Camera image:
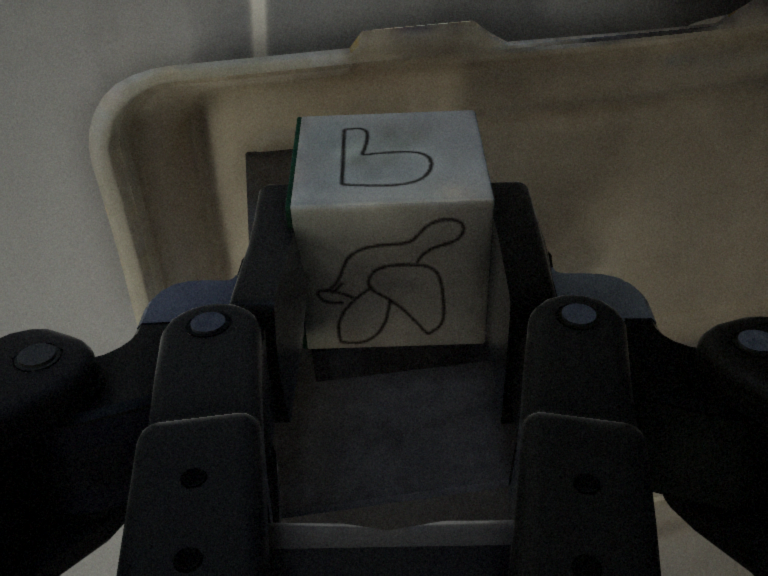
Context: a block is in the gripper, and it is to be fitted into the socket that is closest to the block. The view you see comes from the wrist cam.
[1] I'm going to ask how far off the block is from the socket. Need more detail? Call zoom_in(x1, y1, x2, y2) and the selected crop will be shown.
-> zoom_in(230, 110, 680, 560)
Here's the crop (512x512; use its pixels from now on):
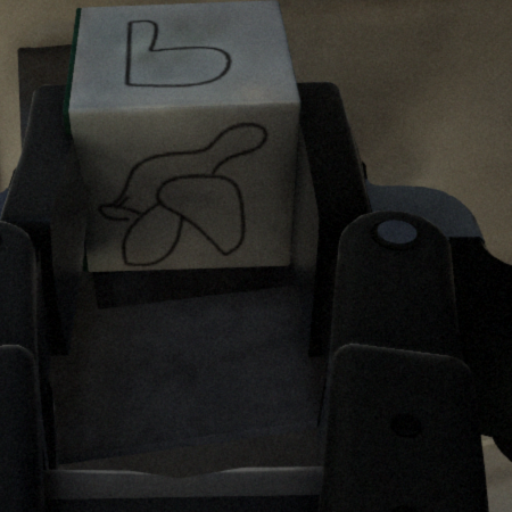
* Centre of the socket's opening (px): (186, 238)
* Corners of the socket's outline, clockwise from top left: (81, 198), (261, 178), (305, 284), (95, 309)
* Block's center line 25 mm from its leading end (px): (178, 77)
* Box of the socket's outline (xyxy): [81, 178, 305, 309]
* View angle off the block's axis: 50°
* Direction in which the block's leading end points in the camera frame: [0.04, 0.77, 0.63]
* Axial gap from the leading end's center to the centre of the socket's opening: 6.2 mm
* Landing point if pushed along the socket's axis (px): (185, 239)
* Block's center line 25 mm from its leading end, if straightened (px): (181, 70)
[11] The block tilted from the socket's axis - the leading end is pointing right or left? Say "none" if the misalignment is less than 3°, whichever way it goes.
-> none
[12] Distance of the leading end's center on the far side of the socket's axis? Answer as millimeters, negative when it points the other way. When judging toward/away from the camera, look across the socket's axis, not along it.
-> -0.4
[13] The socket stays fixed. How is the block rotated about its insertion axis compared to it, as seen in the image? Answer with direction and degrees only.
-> clockwise 9 degrees
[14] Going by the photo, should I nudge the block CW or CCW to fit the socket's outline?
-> Nudge it 9° CCW.
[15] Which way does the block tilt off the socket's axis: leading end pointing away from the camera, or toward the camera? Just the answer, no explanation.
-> Away
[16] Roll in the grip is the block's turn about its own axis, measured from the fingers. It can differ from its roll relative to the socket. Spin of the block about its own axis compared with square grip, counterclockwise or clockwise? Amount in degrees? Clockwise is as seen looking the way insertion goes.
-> Counterclockwise, 1°
